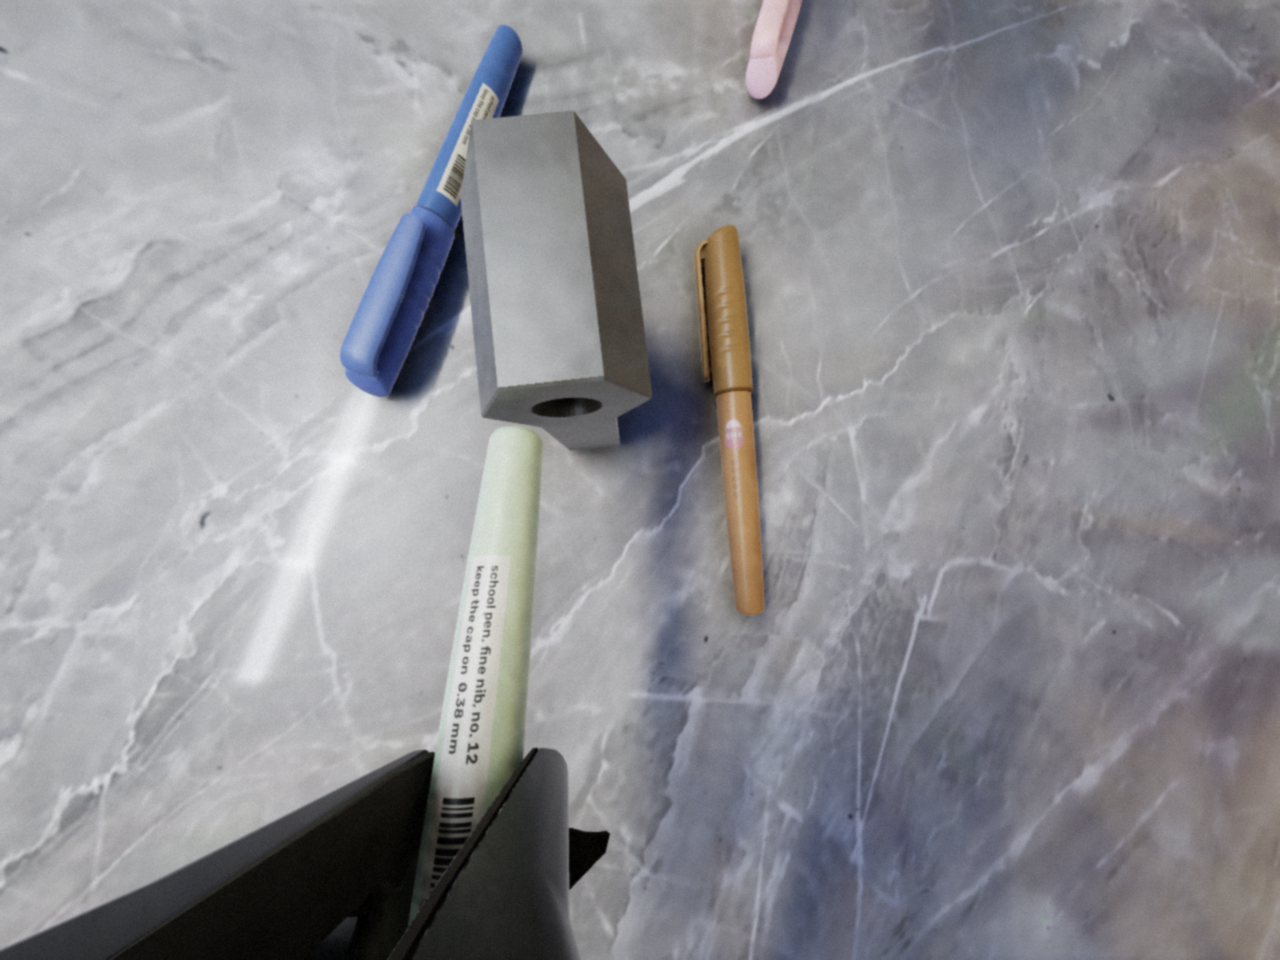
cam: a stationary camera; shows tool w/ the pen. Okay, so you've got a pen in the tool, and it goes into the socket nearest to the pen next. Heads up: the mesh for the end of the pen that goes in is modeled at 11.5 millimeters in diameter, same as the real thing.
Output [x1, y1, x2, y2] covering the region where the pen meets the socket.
[280, 300, 630, 650]
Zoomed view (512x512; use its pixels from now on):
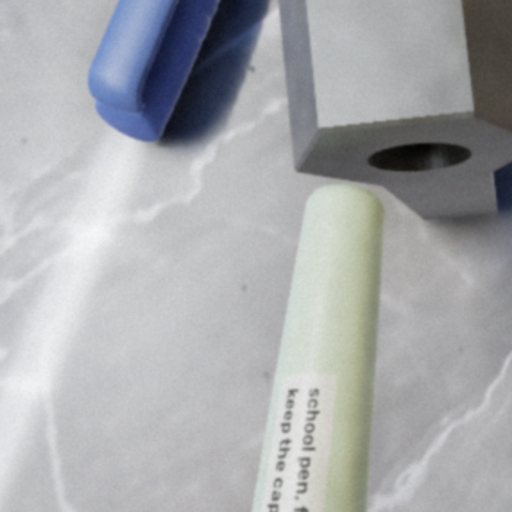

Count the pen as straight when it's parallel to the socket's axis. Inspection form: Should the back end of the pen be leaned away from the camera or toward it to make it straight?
The back end should be leaned 17° away from the camera.

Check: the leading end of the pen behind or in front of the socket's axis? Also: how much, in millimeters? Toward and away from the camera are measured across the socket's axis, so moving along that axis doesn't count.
In front, 2 mm

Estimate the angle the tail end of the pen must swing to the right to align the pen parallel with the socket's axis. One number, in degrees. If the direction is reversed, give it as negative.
9

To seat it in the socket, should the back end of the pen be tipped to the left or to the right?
right
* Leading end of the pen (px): [347, 196]
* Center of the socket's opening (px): [420, 158]
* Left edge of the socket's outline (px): [367, 161]
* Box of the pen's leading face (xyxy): [309, 177, 384, 212]
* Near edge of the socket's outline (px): [422, 143]
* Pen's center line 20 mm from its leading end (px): [330, 346]
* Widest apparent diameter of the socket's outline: 105 px
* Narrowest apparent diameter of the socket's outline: 27 px
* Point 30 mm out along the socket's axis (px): [443, 374]
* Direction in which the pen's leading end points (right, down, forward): [-0.02, -0.93, 0.37]
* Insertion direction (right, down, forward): [-0.12, -0.99, 0.06]
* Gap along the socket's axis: 5 mm
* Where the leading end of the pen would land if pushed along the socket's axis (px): [344, 158]
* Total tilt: 19°
